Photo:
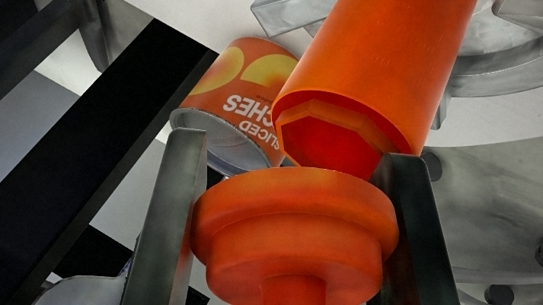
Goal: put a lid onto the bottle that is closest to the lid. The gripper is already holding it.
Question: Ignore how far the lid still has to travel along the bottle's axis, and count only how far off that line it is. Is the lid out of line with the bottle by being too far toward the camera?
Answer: Yes
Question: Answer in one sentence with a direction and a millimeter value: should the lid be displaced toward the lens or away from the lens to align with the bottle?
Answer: It should be displaced 11.9 mm away from the lens.
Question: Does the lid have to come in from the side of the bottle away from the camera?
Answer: No
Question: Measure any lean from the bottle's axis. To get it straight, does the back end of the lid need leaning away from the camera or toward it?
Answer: Away from the camera
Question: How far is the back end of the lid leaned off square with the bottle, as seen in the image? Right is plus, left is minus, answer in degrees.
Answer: 25°
